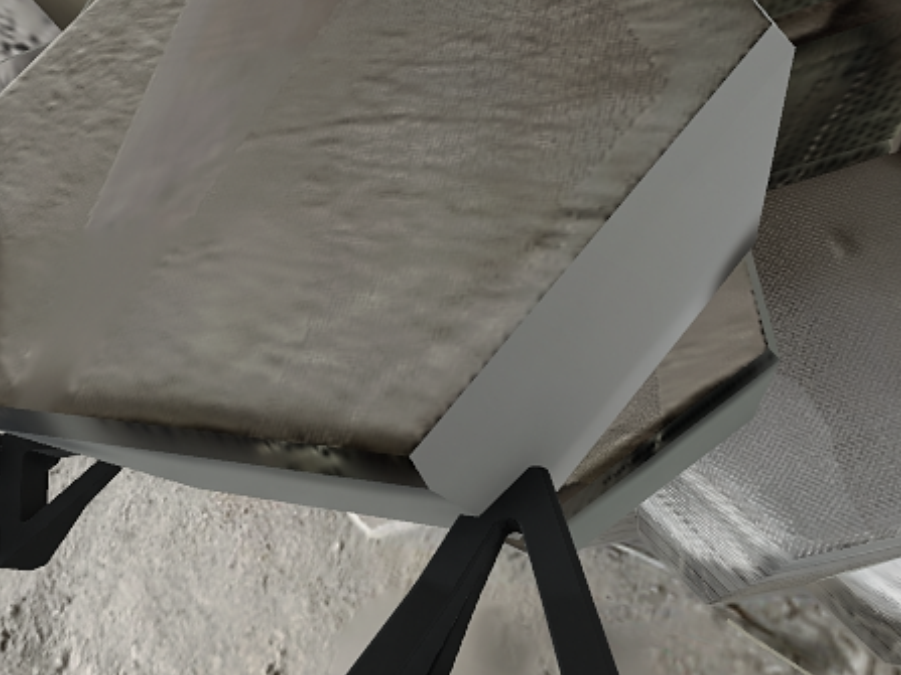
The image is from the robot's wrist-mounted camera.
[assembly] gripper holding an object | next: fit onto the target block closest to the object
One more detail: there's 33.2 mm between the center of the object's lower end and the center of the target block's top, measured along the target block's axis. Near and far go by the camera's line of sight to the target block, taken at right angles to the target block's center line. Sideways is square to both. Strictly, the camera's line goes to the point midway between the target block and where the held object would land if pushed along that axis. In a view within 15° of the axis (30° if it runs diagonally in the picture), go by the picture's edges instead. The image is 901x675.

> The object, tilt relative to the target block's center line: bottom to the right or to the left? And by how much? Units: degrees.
Right, 1°
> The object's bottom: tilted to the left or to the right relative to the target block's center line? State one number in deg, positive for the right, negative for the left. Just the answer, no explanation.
1
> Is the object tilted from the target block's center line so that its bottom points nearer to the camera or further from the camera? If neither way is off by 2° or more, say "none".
none
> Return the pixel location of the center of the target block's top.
(497, 271)
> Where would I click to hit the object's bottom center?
(418, 244)
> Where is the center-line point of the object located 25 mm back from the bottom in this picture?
(387, 197)
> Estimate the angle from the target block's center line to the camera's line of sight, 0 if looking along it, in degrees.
36°
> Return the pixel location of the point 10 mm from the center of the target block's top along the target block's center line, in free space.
(491, 256)
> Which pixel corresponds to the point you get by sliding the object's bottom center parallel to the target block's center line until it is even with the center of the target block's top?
(448, 292)
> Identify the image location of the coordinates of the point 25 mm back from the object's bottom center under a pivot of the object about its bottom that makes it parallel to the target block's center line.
(389, 197)
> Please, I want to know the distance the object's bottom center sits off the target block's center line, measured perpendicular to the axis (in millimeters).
22 mm
